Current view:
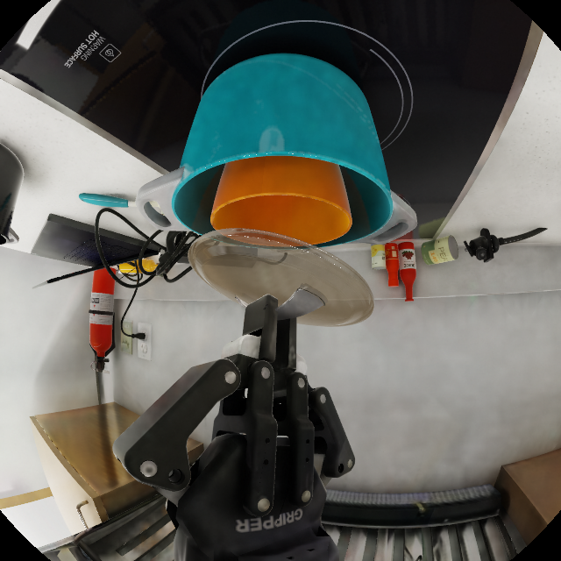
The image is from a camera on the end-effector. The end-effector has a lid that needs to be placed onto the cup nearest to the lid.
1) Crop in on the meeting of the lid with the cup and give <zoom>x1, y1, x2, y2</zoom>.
<zoom>100, 140, 410, 450</zoom>
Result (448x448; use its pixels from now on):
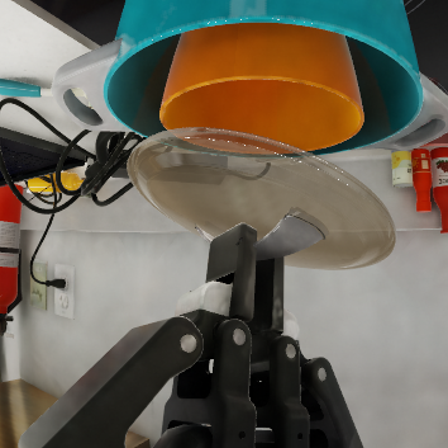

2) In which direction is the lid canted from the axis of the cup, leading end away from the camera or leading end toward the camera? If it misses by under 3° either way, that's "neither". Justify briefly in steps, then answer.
If it were straight, the lid would be seen about 83° from end-on
It's seen about 69° from end-on
Its rear end leans 83 - 69 = 14° toward the camera, so its leading end points away from the camera
Answer: away

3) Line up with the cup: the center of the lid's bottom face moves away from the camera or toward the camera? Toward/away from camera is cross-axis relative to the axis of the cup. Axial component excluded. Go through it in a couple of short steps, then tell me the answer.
Leading end at (258, 210), cup at (261, 125)
Gap along the axis ≈ 30.4 mm
Pushed straight on, it lands at (260, 140)
Its miss has a component of 14.8 px away from the camera
Scale that way ≈ 0.82 px/mm
Offset = 14.8 / 0.82 = 18.0 mm
Answer: toward

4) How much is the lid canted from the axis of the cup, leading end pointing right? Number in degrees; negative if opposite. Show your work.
Leading end at (258, 210)
10 mm back along its center line: (251, 232)
If it were straight, that would be at (258, 235)
The difference has a component of 6.5 px left
At about 2.45 px/mm, that's 6.5 / 2.45 = 2.7 mm
Its rear end leans asin(2.7 / 10) = 16° that way, so its leading end points right
Answer: 16

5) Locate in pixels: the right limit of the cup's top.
(361, 130)

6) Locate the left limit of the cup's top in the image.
(161, 125)

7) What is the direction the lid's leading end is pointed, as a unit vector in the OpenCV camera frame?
[0.28, -0.88, 0.39]

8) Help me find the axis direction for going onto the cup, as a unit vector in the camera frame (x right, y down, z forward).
[0.02, -0.99, 0.15]

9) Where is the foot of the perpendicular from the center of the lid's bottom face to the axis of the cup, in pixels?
(259, 204)
